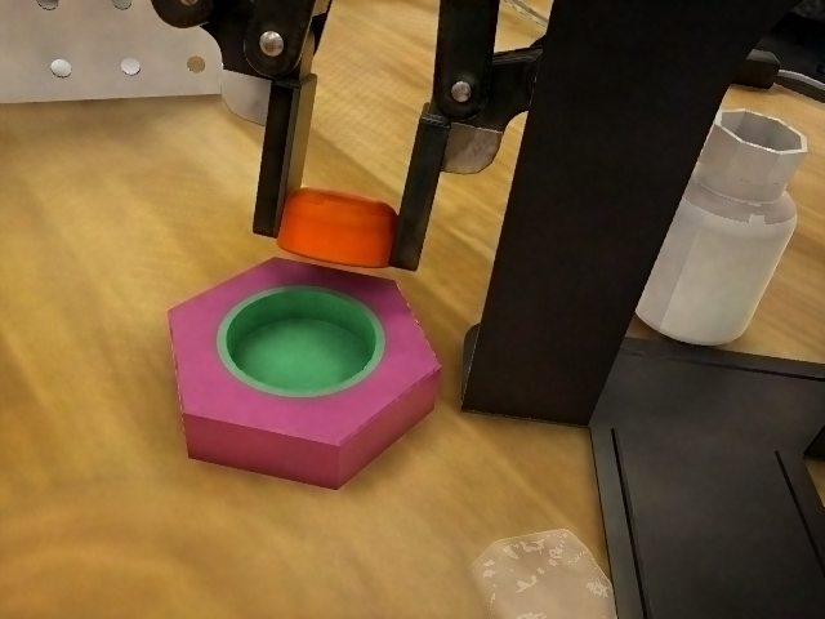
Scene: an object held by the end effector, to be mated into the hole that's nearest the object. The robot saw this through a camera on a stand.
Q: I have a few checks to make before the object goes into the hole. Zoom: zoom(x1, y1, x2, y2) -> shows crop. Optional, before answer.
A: zoom(170, 80, 480, 390)
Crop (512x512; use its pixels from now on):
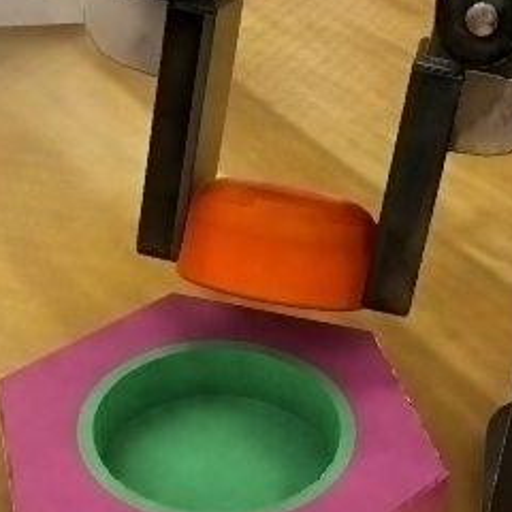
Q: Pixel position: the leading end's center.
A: (272, 289)
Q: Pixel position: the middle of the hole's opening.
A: (218, 424)
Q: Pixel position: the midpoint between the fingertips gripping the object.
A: (279, 266)
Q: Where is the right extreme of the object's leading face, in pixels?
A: (368, 306)
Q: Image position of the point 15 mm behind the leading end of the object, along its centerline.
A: (289, 190)
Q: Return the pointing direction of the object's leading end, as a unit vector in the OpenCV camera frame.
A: [-0.19, 0.96, 0.20]
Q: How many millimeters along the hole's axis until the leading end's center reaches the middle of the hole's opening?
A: 11.1 mm
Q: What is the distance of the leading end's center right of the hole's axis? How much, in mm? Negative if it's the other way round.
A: 7.2
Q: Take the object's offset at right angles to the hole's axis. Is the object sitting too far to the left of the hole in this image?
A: No
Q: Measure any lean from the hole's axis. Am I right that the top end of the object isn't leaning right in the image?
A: No
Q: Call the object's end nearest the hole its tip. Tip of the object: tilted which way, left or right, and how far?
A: 7.6° to the left
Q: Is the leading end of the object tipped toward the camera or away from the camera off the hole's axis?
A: Toward
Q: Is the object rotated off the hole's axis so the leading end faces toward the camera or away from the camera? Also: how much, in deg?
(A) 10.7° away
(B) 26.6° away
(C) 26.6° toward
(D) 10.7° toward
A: C
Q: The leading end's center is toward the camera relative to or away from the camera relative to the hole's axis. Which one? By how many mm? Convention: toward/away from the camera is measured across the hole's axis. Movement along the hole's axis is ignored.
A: Away, 18.3 mm
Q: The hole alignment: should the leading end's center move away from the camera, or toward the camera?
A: Toward
